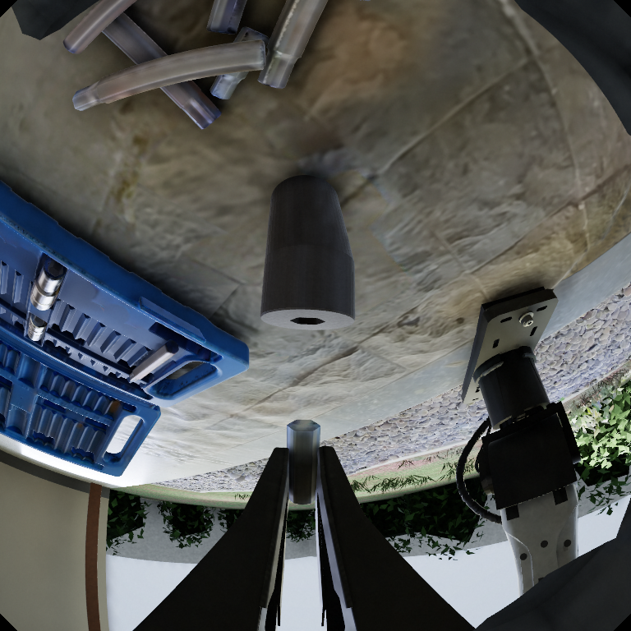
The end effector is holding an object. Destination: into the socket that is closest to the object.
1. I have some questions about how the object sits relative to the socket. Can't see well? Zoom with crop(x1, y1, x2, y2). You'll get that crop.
crop(180, 210, 520, 550)
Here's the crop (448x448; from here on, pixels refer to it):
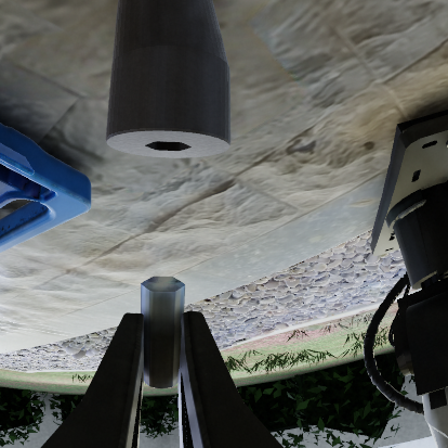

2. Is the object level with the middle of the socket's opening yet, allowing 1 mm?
No
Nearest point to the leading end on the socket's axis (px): (163, 281)
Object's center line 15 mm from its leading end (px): (162, 334)

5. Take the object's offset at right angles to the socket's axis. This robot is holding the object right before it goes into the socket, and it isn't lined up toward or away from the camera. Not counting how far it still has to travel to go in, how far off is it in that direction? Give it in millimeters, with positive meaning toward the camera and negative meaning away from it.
+2.0 mm

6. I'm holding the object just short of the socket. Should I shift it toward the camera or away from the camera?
I should shift it away from the camera.
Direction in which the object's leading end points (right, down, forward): [0.03, -1.00, 0.00]
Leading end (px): (163, 282)
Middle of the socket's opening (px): (168, 146)
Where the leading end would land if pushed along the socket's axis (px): (167, 144)

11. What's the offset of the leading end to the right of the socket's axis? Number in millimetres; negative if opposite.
-0.1

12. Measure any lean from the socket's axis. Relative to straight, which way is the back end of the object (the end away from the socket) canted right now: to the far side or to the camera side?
Far side

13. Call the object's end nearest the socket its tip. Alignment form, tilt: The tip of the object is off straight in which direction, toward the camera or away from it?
The tip is off straight by 14° toward the camera.

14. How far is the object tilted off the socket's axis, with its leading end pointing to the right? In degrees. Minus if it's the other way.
0
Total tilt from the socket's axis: 14°
